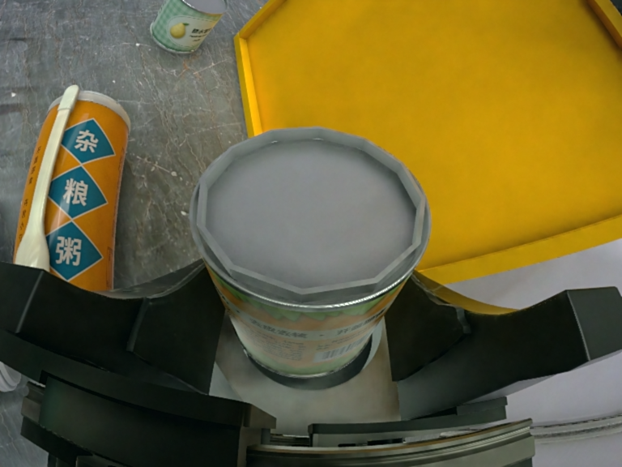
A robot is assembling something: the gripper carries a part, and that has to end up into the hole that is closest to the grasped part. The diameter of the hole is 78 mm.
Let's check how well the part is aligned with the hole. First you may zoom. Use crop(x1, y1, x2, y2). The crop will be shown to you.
crop(130, 110, 480, 460)
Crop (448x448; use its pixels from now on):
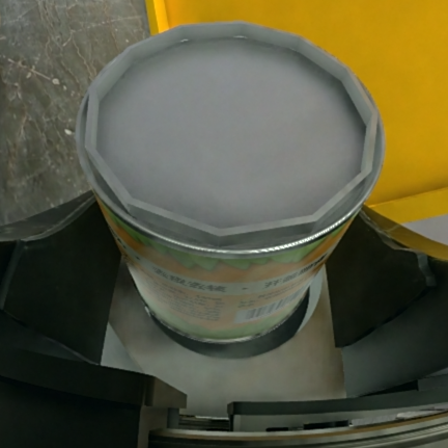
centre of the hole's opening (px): (230, 266)
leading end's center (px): (221, 252)
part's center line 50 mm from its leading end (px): (226, 183)
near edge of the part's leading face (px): (211, 343)
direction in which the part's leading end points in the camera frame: [-0.05, 0.62, 0.78]
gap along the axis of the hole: 2.8 mm
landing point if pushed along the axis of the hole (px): (221, 254)
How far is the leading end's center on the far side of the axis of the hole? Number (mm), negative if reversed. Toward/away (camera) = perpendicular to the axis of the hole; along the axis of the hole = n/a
4.7
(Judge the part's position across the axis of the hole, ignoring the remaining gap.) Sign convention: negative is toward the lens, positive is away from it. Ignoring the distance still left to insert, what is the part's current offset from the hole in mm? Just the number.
4.7
